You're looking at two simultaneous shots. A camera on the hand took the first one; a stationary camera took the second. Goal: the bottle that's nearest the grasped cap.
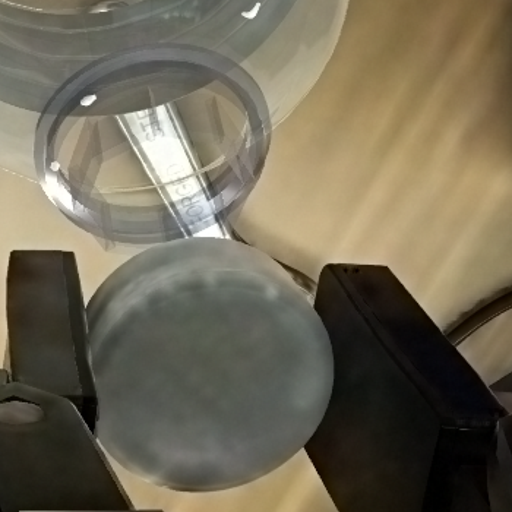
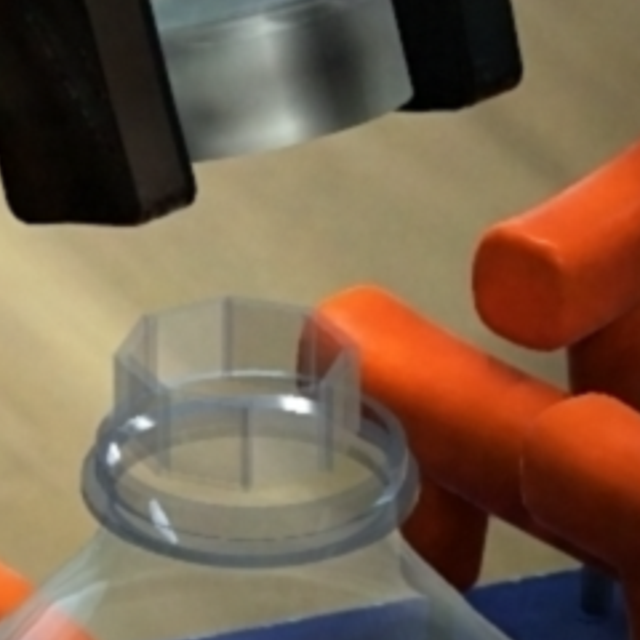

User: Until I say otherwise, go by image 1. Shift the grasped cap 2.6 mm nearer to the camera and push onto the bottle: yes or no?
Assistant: No. Swing the grasped cap's tail end 4.5° to the left and 19.2° further from the camera, pivoting on its leading end. Then make that move, and guide it straight on.
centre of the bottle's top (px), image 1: (162, 197)
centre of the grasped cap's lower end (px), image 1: (191, 347)
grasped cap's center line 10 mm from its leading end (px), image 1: (207, 389)
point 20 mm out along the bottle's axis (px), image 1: (184, 313)
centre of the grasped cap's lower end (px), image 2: (263, 123)
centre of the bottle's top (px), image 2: (237, 351)
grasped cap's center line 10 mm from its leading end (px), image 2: (239, 11)
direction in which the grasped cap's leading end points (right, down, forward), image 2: [0.22, 0.96, 0.17]
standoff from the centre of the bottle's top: 22.9 mm
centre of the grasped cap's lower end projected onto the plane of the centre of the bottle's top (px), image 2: (262, 359)
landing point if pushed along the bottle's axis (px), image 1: (165, 212)

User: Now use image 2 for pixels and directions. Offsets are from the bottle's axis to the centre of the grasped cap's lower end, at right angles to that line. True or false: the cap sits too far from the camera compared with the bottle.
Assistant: False

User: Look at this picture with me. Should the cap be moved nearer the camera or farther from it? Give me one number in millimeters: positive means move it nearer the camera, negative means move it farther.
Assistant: -1.5 mm
